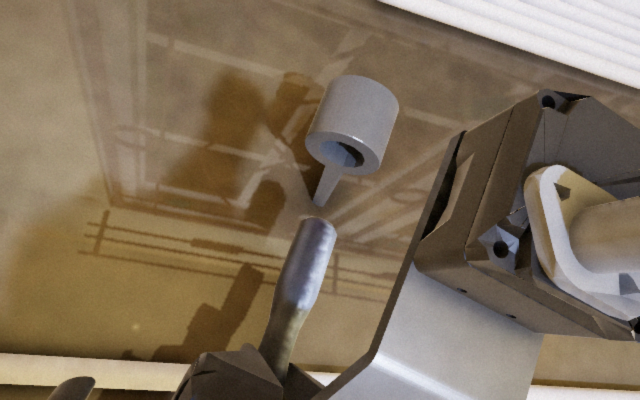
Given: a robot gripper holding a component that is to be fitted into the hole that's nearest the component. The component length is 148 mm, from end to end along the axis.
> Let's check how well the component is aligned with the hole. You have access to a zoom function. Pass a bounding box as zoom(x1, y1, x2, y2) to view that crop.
zoom(200, 90, 470, 360)
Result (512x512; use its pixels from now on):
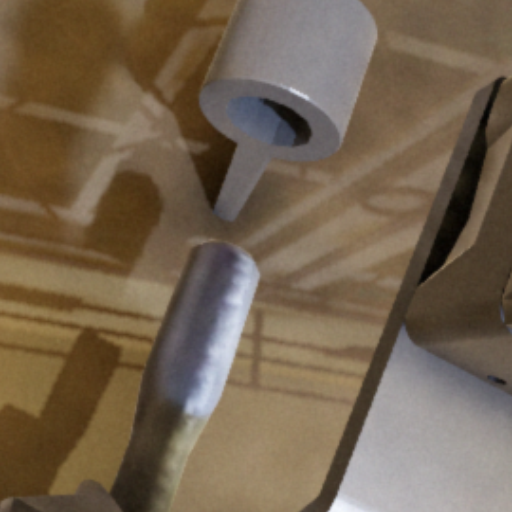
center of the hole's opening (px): [268, 122]
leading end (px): [225, 256]
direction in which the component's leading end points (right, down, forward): [0.28, -0.79, 0.55]
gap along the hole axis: 33.4 mm
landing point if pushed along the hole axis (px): [273, 130]
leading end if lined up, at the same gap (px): [220, 250]

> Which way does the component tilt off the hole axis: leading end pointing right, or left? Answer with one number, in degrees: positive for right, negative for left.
-1

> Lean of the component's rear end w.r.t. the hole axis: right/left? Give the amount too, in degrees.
1 deg right

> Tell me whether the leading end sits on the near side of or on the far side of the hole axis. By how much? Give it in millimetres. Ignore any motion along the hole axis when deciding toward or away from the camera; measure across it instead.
3.0 mm to the far side

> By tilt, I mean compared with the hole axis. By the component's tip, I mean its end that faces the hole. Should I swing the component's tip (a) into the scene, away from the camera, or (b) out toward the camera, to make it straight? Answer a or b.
b

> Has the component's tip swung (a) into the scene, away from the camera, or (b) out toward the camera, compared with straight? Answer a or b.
a
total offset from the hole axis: 3.4 mm
